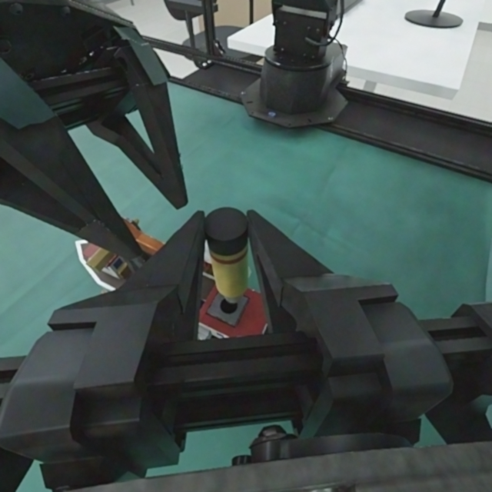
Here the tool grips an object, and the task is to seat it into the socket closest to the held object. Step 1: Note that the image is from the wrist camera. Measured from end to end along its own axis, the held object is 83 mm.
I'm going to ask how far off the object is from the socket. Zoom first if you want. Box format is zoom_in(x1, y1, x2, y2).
zoom_in(190, 250, 290, 350)
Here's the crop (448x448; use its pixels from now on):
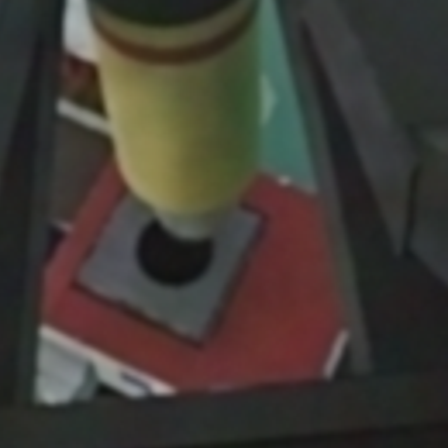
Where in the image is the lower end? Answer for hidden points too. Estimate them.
[197, 206]
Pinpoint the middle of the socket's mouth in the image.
[175, 249]
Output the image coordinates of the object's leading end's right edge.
[235, 201]
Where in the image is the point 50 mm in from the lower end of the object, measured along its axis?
[179, 43]
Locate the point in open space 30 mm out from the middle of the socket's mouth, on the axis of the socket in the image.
[164, 180]
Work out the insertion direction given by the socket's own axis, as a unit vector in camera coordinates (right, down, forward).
[0.00, 0.57, 0.82]
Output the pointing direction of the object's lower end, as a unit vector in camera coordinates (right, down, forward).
[0.01, 0.59, 0.81]
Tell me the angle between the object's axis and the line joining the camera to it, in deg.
25°
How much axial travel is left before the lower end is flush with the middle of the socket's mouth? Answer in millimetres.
22.8 mm
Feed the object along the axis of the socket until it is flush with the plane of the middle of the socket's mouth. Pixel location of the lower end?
[202, 256]
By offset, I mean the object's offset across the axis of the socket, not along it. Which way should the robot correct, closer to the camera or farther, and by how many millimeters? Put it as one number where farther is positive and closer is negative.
+2.3 mm
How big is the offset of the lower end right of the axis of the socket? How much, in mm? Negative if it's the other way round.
4.9
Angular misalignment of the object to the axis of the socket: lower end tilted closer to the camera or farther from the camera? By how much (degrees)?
Closer, 2°
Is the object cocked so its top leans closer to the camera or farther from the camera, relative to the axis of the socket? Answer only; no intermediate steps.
Farther
